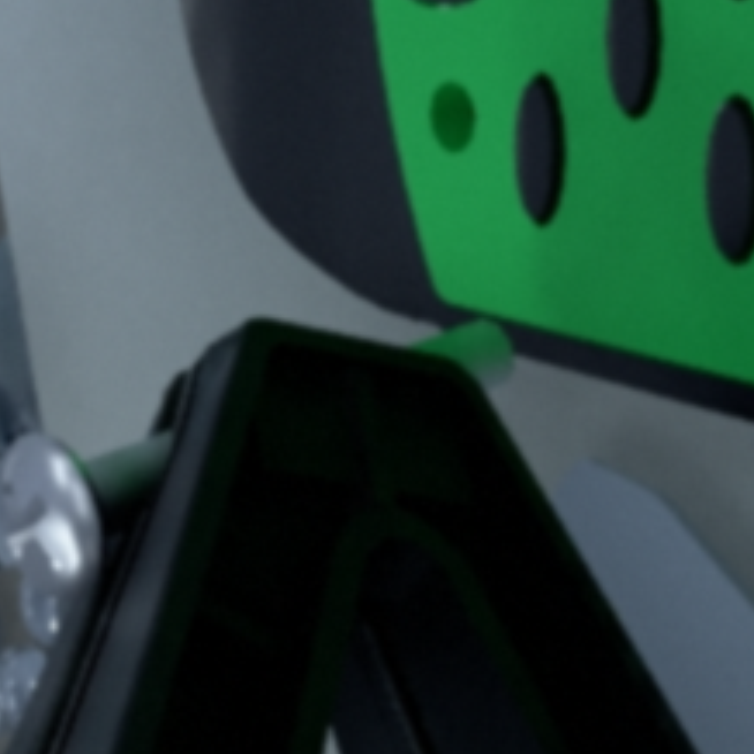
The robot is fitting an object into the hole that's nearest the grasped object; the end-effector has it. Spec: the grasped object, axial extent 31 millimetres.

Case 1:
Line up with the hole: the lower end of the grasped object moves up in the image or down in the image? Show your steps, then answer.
Leading end at (489, 353), hole at (452, 117)
Gap along the axis ≈ 4.5 mm
Pushed straight in, it lands at (551, 343)
Its miss has a component of 236.3 px down in the image
Scale that way ≈ 17.36 px/mm
Offset = 236.3 / 17.36 = 13.6 mm
Answer: Up
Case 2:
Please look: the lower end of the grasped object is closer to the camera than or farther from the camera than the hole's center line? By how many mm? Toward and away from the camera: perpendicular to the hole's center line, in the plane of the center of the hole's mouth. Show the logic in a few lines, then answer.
Leading end at (489, 353), hole at (452, 117)
Gap along the axis ≈ 4.5 mm
Pushed straight in, it lands at (551, 343)
Its miss has a component of 68.2 px closer to the camera
Scale that way ≈ 10.93 px/mm
Offset = 68.2 / 10.93 = 6.2 mm
Answer: 6.2 mm closer
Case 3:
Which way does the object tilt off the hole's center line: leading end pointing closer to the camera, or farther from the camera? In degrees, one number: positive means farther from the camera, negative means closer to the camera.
5
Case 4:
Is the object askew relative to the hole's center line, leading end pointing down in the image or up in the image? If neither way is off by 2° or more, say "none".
Up
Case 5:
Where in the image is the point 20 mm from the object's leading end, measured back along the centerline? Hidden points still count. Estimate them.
(208, 458)
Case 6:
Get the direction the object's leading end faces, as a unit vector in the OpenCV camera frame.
[0.75, -0.15, 0.64]
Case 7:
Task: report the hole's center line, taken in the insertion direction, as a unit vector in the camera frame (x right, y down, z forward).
[0.83, -0.03, 0.56]
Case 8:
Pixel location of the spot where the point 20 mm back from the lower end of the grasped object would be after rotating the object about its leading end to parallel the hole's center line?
(179, 403)
